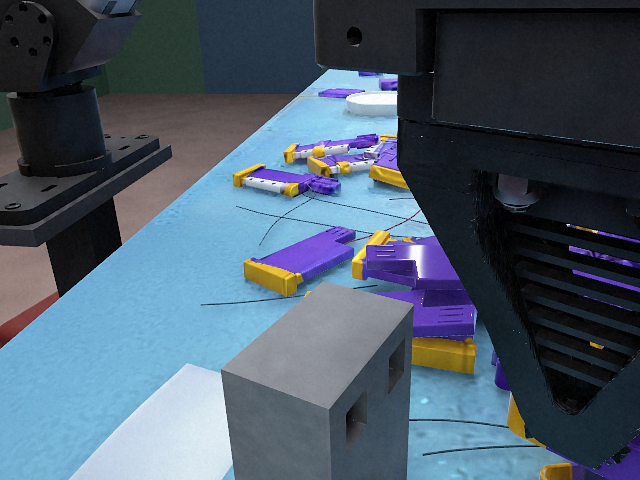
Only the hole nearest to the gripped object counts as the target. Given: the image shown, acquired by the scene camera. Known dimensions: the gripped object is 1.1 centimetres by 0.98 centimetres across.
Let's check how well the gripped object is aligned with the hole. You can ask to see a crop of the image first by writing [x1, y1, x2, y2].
[270, 110, 640, 480]
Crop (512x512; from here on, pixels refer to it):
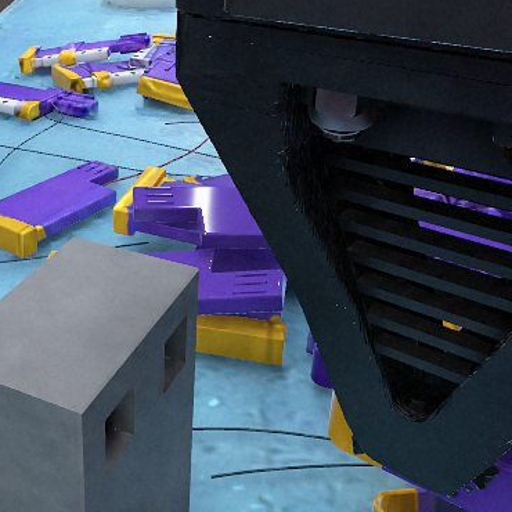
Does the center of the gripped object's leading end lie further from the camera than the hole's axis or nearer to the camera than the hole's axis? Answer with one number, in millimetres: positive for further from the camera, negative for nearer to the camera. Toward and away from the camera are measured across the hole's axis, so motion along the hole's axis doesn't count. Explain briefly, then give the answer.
Leading end at (333, 399), hole at (175, 353)
Gap along the axis ≈ 31.0 mm
Pushed straight in, it lands at (169, 349)
Its miss has a component of 6.7 px nearer to the camera
Scale that way ≈ 1.6 px/mm
Offset = 6.7 / 1.6 = 4.2 mm
Final answer: -4.2
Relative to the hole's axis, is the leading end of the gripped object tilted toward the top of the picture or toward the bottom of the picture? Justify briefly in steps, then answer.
Leading end at (333, 399)
20 mm back along its center line: (453, 453)
If it were straight, that would be at (458, 438)
The difference has a component of 15.6 px toward the bottom of the picture
At about 6.32 px/mm, that's 15.6 / 6.32 = 2.5 mm
Its rear end leans asin(2.5 / 20) = 7° that way, so its leading end points toward the top of the picture
Final answer: up
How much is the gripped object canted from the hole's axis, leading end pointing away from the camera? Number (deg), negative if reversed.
+8
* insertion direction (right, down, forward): [-0.86, -0.18, 0.47]
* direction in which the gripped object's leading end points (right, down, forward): [-0.76, -0.26, 0.60]
